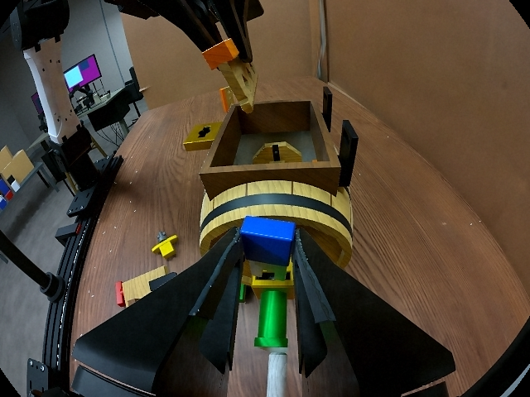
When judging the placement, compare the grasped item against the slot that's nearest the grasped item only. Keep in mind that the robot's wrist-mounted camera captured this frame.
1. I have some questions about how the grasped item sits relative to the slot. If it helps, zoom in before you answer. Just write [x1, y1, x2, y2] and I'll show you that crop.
[220, 210, 320, 310]
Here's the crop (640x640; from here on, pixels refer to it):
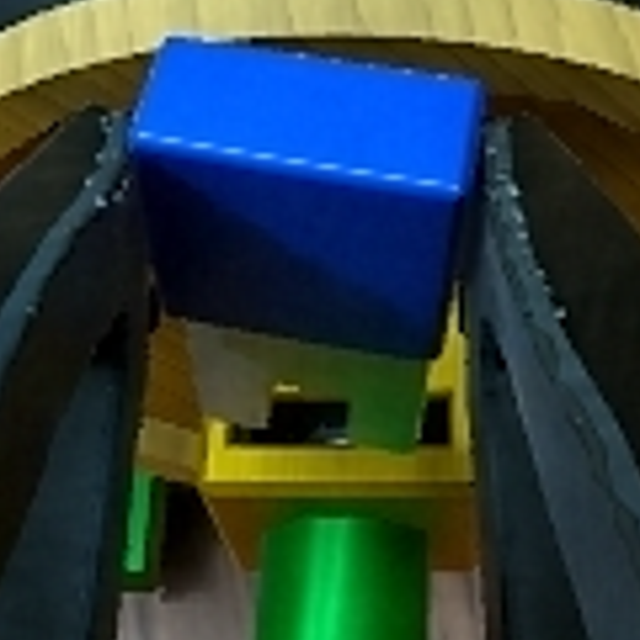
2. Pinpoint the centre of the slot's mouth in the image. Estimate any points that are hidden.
[340, 418]
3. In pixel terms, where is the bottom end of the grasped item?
[311, 429]
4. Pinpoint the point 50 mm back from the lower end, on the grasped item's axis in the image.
[308, 115]
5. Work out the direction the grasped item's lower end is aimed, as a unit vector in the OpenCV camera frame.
[0.02, 0.70, 0.71]
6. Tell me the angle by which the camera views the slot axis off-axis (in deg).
23.9°
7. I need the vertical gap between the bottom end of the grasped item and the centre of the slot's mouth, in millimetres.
6 mm
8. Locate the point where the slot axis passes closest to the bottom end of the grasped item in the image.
[335, 395]
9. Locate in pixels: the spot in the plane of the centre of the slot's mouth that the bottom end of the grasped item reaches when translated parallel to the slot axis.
[317, 451]
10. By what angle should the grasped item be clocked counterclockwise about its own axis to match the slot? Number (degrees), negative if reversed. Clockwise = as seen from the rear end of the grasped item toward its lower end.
8.8
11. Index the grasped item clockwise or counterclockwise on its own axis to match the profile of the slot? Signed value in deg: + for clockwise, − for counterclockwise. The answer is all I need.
-8.8
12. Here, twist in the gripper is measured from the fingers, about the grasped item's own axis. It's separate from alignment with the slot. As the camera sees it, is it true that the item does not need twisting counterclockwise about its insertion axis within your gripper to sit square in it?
No
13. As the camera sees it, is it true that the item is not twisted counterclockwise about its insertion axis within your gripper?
Yes
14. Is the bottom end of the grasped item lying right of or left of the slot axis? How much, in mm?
left, 3 mm
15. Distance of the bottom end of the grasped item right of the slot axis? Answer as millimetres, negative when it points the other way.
-3
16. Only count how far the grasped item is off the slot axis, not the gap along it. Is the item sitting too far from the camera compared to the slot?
No
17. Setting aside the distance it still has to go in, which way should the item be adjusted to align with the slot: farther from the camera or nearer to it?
Farther
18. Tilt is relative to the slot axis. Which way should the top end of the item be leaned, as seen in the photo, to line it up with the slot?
Left
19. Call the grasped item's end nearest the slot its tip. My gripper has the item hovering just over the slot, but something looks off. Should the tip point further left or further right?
Further right.
